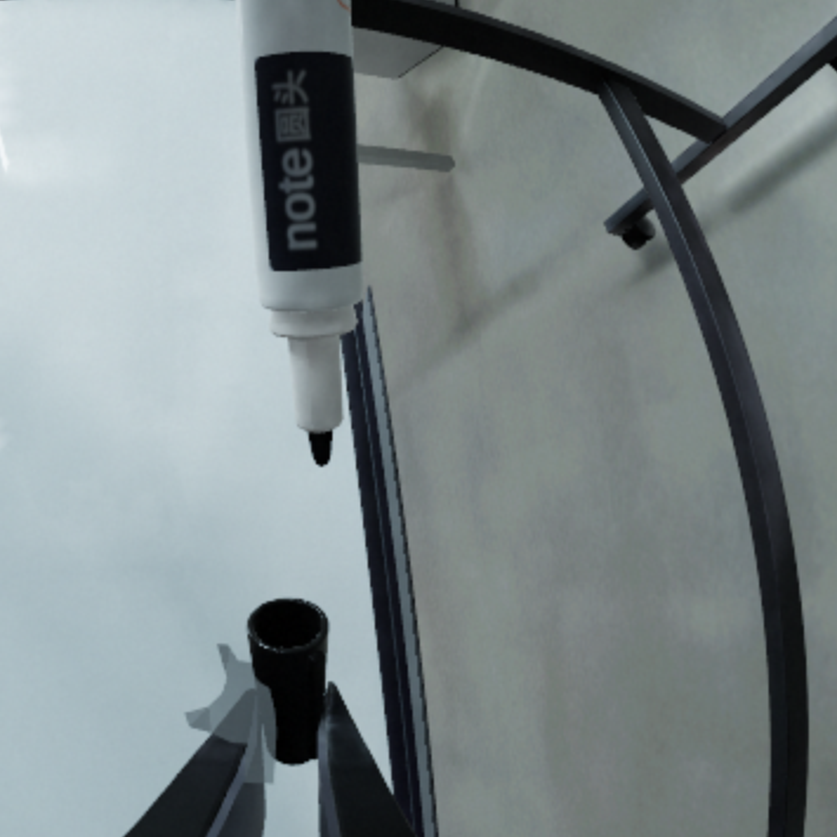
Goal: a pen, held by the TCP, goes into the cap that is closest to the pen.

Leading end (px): (322, 465)
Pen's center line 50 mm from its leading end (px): (301, 134)
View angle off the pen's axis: 62°
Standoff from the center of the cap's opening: 26.8 mm
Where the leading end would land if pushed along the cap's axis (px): (320, 595)
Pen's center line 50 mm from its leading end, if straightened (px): (327, 134)
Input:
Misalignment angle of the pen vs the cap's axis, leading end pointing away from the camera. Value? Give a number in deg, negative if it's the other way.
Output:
+1
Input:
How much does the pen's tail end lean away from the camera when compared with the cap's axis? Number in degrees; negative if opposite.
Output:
-1
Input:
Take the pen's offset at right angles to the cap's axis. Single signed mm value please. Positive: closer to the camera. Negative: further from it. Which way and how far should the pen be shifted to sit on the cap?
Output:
7.5
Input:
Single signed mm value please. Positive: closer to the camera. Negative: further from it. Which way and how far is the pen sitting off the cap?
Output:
-7.5
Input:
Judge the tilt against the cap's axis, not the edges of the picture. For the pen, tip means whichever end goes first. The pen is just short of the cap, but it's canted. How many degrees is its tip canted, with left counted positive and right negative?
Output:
-4°
